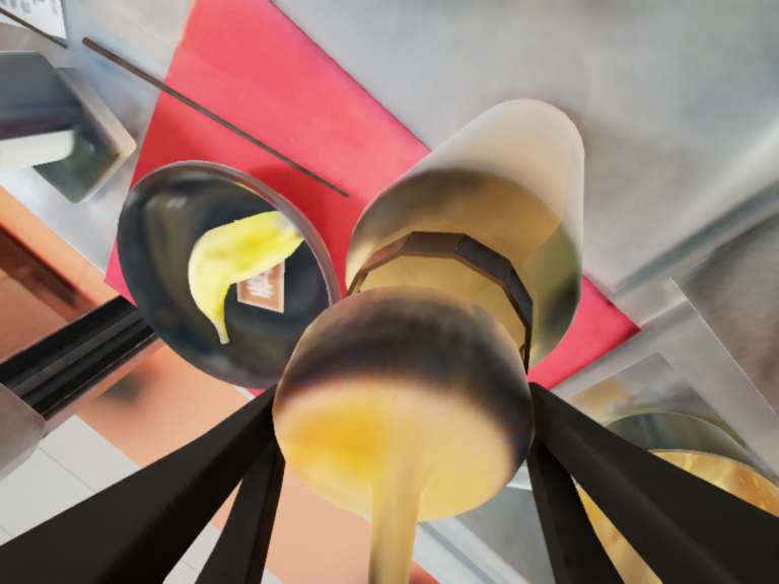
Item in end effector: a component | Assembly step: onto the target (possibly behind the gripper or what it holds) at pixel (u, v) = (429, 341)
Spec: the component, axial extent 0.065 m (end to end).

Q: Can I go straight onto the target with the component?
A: No. Tilt the component's tail end 14 degrees left and 4 degrees farther from the camera, pivoting on its leading end. Shift the component 1 mm right and 8 mm closer to the camera. Then slide it straight on.
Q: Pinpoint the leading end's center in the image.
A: x=406, y=387
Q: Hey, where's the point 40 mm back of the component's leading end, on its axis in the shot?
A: x=406, y=532
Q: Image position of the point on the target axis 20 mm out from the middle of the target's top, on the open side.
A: x=412, y=386
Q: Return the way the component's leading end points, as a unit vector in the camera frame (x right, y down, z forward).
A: [0.04, -0.47, 0.88]
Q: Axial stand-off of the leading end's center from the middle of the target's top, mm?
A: 13 mm
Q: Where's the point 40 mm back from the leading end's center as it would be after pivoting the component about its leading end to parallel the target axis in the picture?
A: x=352, y=524
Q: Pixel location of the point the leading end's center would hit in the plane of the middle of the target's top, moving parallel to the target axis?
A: x=418, y=359
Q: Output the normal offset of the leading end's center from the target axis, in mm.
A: 8 mm
